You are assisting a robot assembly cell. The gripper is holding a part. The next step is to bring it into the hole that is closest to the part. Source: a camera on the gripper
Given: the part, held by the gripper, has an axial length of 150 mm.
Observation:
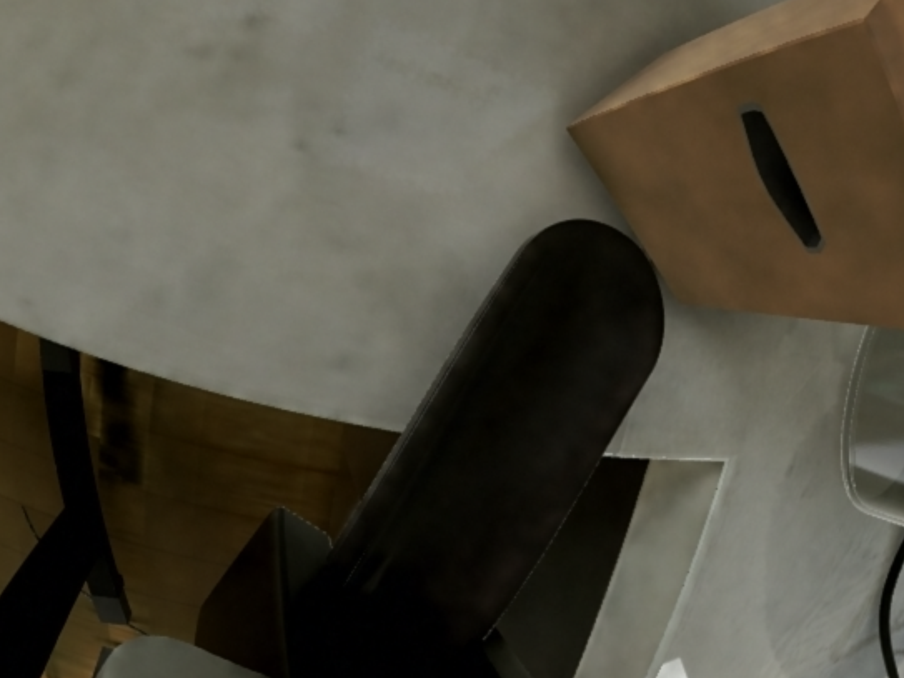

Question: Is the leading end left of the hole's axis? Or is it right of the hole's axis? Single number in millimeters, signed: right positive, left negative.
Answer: -10.5

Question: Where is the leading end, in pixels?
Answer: (630, 245)

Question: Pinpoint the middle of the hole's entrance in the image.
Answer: (780, 183)

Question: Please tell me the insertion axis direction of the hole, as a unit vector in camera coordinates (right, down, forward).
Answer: [0.68, -0.64, 0.34]

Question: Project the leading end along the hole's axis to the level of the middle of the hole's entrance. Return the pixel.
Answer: (730, 142)

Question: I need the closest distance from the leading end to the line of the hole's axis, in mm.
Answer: 10.5
